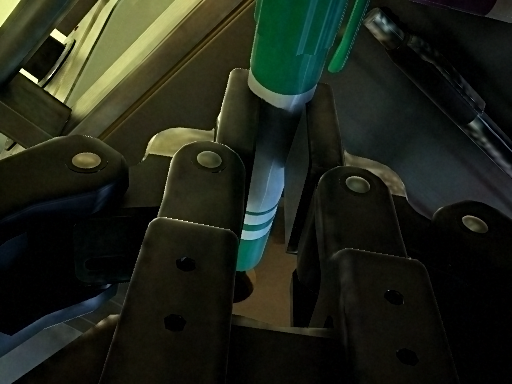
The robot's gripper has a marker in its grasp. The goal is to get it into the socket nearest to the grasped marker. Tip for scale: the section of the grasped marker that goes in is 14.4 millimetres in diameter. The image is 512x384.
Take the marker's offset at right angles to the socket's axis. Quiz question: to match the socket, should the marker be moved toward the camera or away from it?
Toward it
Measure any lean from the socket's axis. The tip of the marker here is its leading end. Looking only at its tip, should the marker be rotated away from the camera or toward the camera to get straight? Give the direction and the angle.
Away from the camera, 4°
